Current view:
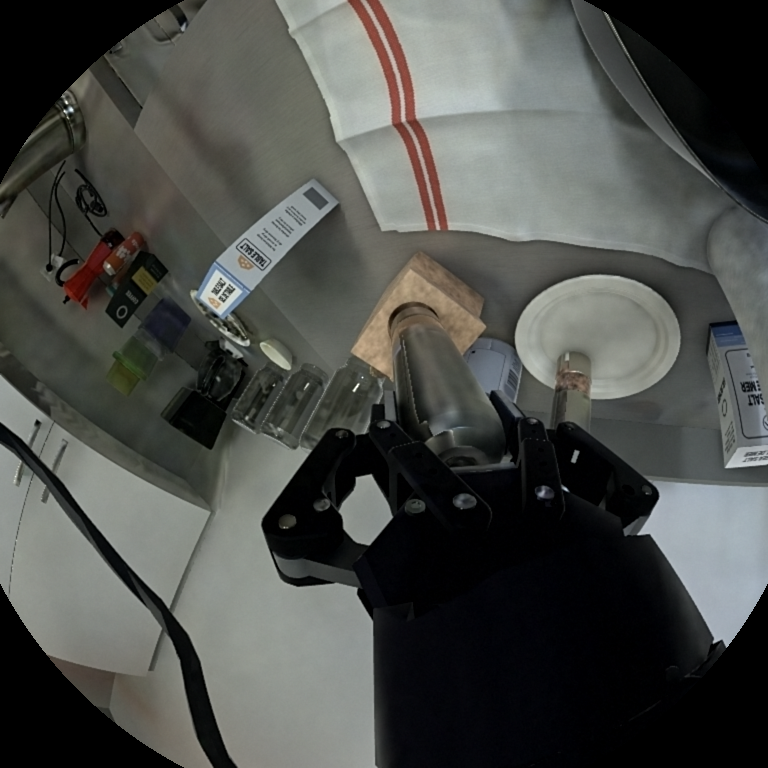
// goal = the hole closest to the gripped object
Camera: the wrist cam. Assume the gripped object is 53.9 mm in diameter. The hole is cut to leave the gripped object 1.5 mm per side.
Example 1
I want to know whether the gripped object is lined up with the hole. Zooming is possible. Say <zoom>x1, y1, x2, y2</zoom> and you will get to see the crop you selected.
<zoom>300, 240, 510, 450</zoom>
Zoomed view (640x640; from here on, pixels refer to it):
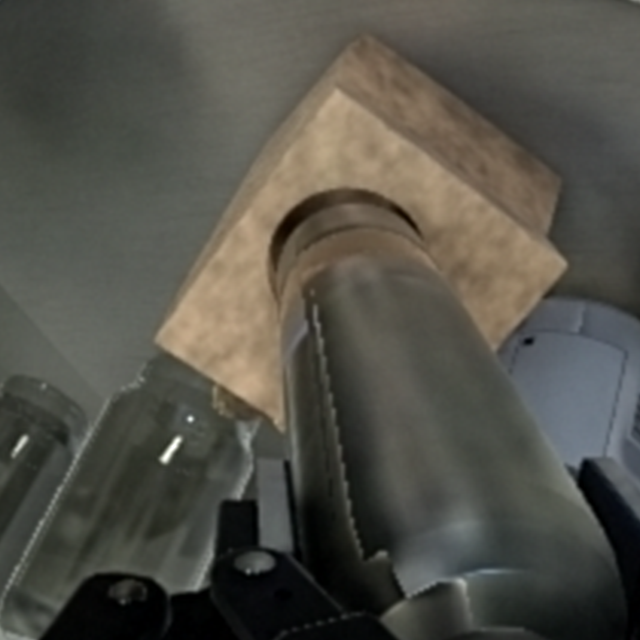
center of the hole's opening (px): [347, 266]
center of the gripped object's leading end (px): [353, 277]
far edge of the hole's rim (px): [351, 341]
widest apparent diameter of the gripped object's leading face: 153 px
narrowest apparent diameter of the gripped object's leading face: 145 px
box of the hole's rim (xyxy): [266, 187, 428, 341]
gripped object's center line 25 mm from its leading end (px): [360, 299]
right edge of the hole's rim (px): [428, 262]
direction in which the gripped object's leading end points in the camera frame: [0.00, -0.45, 0.89]
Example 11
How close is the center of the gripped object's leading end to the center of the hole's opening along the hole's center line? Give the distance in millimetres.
Unclear from this far: about 0 to 21 mm. A closer look would help.
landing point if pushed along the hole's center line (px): [353, 275]
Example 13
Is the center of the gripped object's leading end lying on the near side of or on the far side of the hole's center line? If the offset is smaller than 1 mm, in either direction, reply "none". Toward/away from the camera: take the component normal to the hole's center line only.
far side
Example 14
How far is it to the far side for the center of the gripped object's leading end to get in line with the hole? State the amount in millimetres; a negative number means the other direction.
-3
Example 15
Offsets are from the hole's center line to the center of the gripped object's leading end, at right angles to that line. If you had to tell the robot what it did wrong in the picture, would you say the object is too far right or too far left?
I'd say it's too far right.
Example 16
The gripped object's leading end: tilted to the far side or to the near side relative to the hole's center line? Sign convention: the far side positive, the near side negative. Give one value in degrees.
2
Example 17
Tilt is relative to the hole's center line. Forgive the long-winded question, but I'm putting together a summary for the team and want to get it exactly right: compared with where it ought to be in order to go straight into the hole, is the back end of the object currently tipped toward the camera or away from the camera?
Toward
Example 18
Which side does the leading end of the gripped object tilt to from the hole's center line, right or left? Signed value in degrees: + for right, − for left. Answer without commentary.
-4
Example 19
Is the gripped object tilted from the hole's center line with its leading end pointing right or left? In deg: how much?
left, 4 deg
